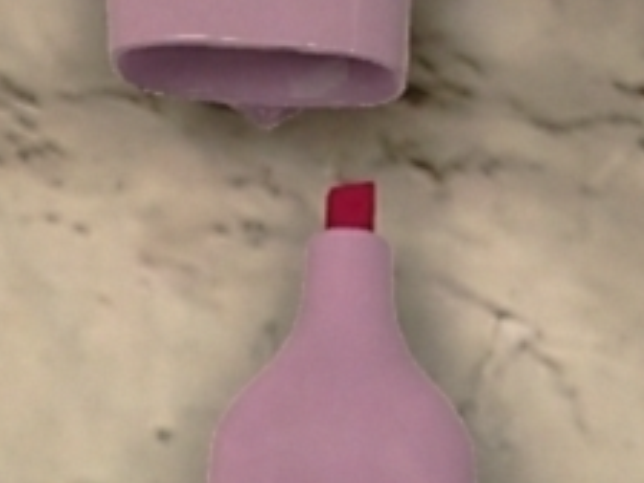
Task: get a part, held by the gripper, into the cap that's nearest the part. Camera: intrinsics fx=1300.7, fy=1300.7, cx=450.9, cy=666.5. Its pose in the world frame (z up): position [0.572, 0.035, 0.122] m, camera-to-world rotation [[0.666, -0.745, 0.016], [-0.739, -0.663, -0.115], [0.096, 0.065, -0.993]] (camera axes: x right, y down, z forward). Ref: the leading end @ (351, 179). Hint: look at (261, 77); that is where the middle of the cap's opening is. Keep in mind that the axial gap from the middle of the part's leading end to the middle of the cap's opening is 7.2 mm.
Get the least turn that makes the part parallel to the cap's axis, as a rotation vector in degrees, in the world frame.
[8, -9, 1]

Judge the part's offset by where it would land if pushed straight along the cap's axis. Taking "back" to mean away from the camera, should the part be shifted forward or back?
forward

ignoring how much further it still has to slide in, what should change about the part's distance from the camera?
make it closer

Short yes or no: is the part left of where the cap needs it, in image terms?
No

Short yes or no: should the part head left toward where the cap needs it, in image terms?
Yes

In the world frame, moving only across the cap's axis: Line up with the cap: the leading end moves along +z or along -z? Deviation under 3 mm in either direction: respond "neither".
neither

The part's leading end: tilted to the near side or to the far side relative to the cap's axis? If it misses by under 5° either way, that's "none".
far side

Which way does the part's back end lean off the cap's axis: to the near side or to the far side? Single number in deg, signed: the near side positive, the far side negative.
+12.1

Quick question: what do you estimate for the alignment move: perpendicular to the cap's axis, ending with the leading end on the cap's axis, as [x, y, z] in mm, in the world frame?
[-5.0, 5.6, 1.9]

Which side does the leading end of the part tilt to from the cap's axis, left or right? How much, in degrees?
right, 1.0°

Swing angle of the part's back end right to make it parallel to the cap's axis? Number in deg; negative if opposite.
+1.0

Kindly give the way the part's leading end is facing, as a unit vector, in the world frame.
[0.76, 0.64, -0.16]
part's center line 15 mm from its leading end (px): (347, 353)
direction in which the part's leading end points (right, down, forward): [0.02, -1.00, 0.10]
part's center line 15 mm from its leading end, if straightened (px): (348, 361)
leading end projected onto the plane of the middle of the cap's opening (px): (353, 90)
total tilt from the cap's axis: 12.1°
